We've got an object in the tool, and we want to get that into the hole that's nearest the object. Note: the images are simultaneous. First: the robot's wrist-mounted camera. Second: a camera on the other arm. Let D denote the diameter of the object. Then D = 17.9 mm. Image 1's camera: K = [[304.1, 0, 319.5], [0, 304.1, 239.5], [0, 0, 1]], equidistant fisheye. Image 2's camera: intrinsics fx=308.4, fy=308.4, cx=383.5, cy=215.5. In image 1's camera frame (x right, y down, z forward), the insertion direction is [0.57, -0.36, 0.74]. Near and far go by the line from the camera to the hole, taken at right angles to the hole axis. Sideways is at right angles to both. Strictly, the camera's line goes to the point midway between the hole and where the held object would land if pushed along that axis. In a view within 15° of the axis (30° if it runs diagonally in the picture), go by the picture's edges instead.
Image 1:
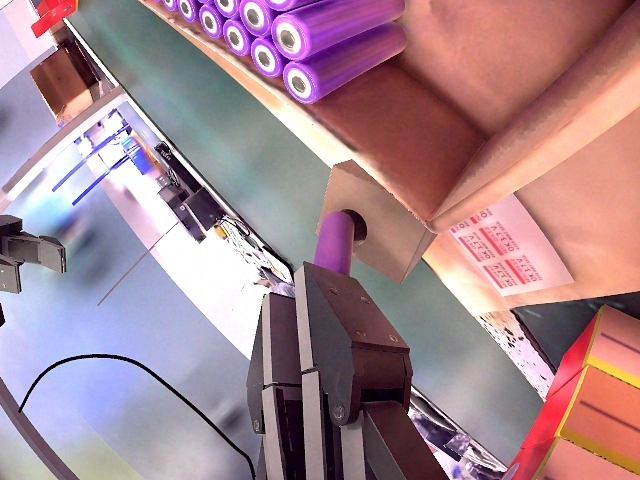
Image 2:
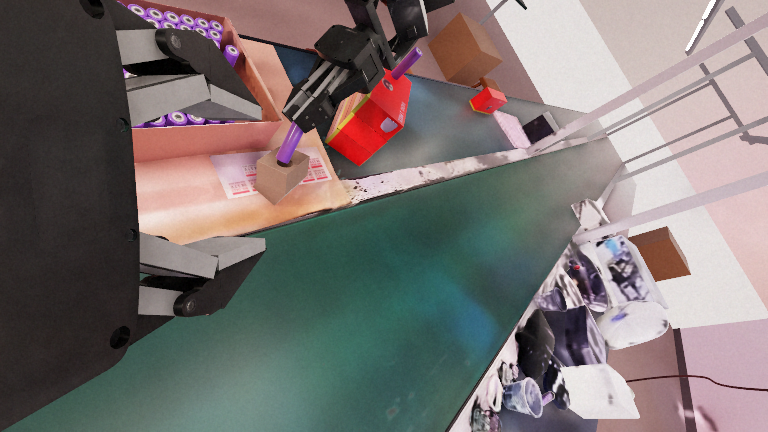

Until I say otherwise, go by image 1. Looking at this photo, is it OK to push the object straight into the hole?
Not yet. Swing the object's tail end 28° up in the image and 11° away from the camera, pivoting on its leading end. Move the object 5 mm down in the image. Then push it straight in.
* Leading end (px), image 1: x=338, y=223
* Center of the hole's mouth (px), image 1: x=349, y=227
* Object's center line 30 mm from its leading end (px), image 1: x=332, y=261
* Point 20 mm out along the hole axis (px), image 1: x=330, y=240
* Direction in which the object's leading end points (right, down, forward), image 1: [0.14, -0.64, 0.76]
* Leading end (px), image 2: x=281, y=160
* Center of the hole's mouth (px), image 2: x=285, y=162
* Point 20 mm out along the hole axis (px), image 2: x=286, y=150
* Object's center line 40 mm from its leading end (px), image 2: x=295, y=133
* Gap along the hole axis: 5 mm
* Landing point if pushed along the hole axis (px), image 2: x=281, y=163
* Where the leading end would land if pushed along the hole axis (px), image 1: x=343, y=220
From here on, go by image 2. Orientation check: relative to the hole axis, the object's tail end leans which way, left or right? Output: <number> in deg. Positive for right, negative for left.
20
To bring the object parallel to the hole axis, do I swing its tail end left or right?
Left
